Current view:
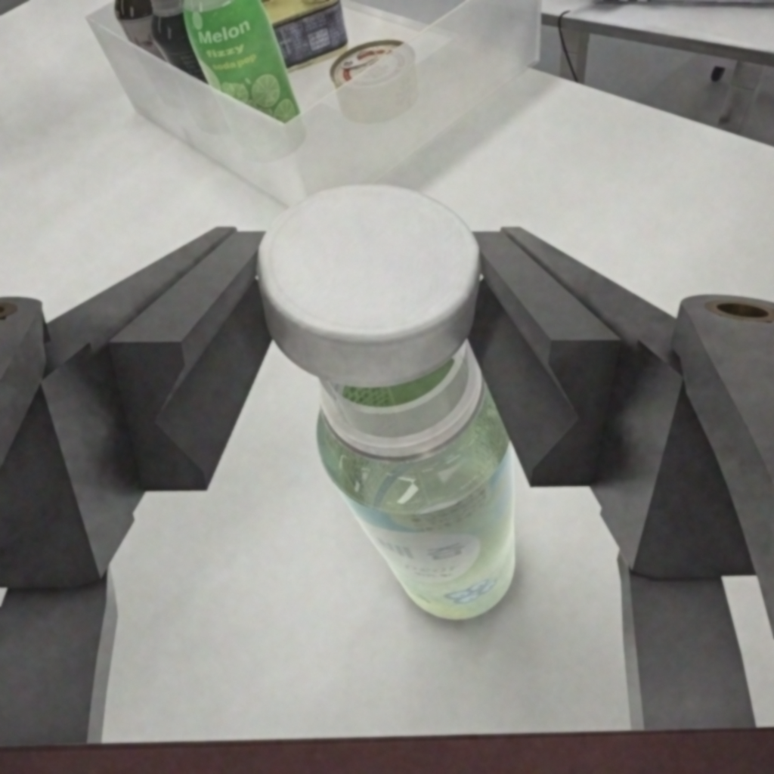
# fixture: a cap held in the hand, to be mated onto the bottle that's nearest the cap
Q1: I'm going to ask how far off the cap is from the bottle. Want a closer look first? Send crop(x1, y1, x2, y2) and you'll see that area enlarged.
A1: crop(200, 210, 530, 540)
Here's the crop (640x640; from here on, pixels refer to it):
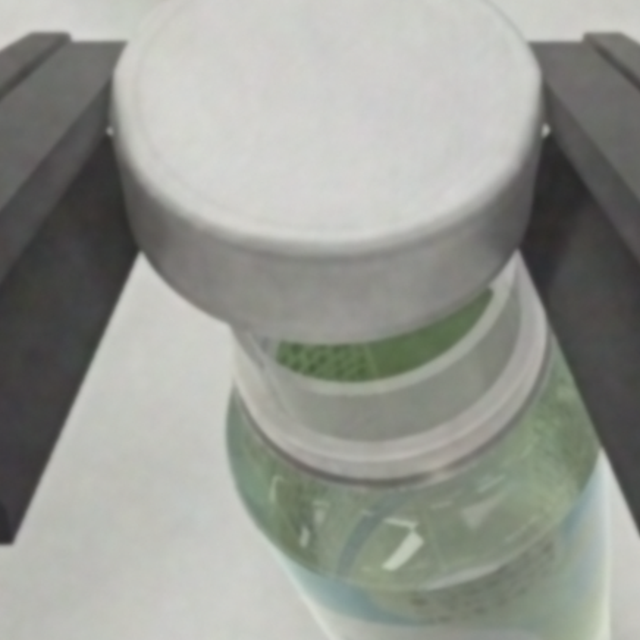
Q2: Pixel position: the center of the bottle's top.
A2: (365, 266)
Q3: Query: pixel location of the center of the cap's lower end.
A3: (329, 177)
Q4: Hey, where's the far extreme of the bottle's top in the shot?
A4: (331, 161)
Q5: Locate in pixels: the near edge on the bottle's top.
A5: (404, 388)
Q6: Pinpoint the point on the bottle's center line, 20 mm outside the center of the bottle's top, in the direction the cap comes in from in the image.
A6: (328, 149)
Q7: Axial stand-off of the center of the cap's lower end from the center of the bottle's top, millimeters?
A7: 19 mm
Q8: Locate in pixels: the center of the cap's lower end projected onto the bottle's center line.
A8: (330, 155)
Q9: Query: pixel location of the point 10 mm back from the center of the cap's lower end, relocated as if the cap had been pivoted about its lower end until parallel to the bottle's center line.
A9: (306, 106)
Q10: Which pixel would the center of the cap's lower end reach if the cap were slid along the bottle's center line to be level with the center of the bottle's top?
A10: (365, 286)
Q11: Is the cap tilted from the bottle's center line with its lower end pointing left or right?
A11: Left
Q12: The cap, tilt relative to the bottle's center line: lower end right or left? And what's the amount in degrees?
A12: Left, 12°
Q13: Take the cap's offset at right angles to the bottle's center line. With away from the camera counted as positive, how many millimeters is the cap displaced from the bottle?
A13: -3 mm
